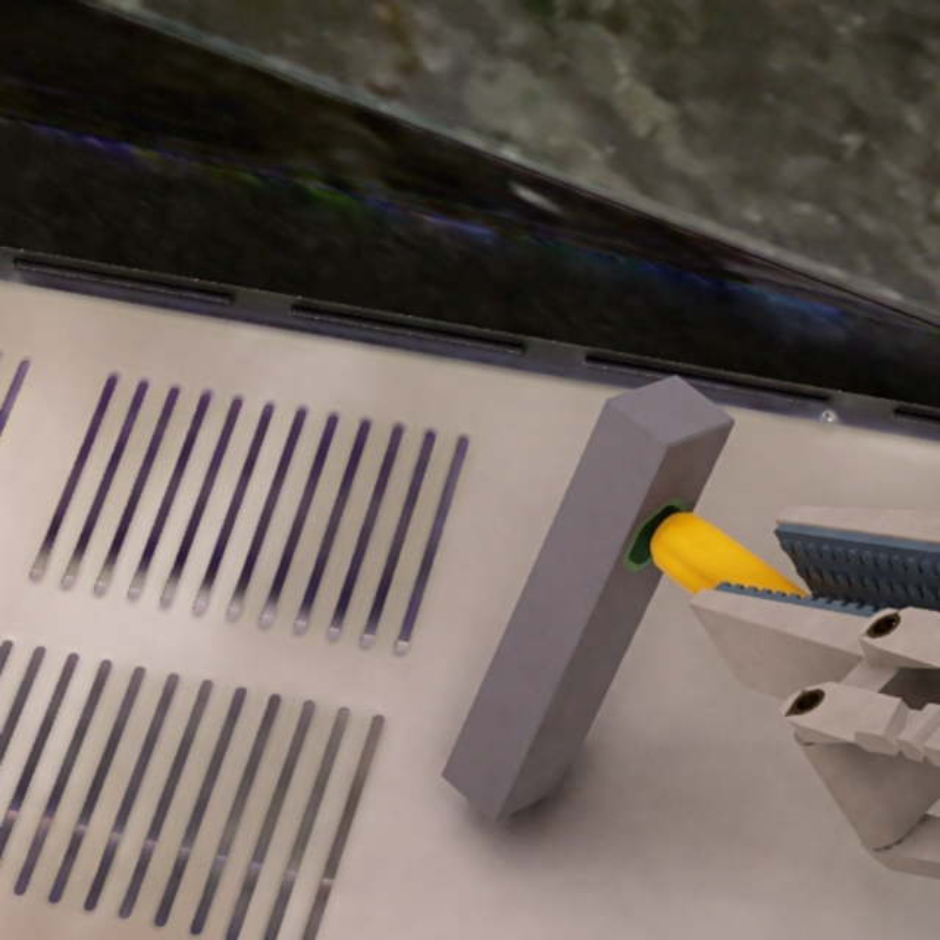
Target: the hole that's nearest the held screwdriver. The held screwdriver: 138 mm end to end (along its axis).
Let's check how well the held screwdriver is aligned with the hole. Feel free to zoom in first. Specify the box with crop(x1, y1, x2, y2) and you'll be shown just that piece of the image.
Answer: crop(600, 450, 760, 610)
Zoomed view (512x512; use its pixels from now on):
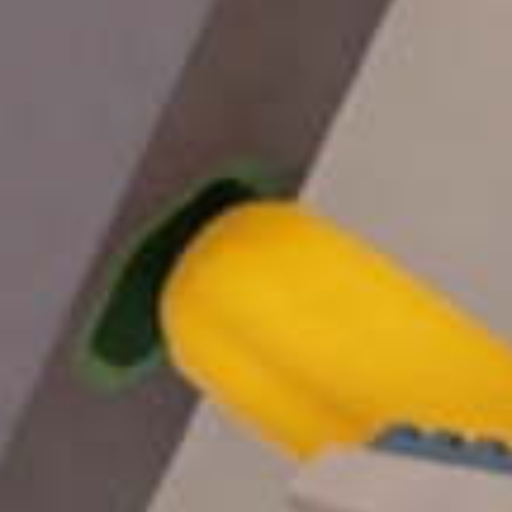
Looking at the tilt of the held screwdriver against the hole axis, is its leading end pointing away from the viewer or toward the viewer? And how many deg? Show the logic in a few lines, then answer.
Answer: Leading end at (207, 263)
10 mm back along its center line: (332, 355)
If it were straight, that would be at (332, 362)
The difference has a component of 3.8 px toward the viewer
At about 5.9 px/mm, that's 3.8 / 5.9 = 0.6 mm
Its rear end leans asin(0.6 / 10) = 3° that way, so its leading end points away from the viewer
Answer: 3 degrees away
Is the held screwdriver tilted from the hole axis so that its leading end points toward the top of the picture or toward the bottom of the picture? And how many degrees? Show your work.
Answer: Leading end at (207, 263)
10 mm back along its center line: (332, 355)
If it were straight, that would be at (332, 362)
The difference has a component of 5.3 px toward the top of the picture
At about 17.06 px/mm, that's 5.3 / 17.06 = 0.3 mm
Its rear end leans asin(0.3 / 10) = 2° that way, so its leading end points toward the bottom of the picture
Answer: 2 degrees down
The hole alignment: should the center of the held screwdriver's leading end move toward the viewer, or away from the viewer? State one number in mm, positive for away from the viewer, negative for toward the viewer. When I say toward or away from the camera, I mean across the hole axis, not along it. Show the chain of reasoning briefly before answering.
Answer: Leading end at (207, 263), hole at (175, 273)
Gap along the axis ≈ 2.5 mm
Pushed straight in, it lands at (176, 239)
Its miss has a component of 20.9 px toward the viewer
Scale that way ≈ 6.16 px/mm
Offset = 20.9 / 6.16 = 3.4 mm
Answer: +3.4
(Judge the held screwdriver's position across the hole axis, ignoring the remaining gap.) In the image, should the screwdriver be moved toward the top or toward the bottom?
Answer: Bottom
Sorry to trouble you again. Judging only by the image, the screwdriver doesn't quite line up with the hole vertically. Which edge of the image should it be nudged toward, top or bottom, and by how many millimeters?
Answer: Bottom, 1.6 mm
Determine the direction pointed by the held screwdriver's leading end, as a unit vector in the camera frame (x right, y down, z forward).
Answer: [-0.69, -0.53, 0.49]
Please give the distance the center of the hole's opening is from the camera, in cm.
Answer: 49.6 cm
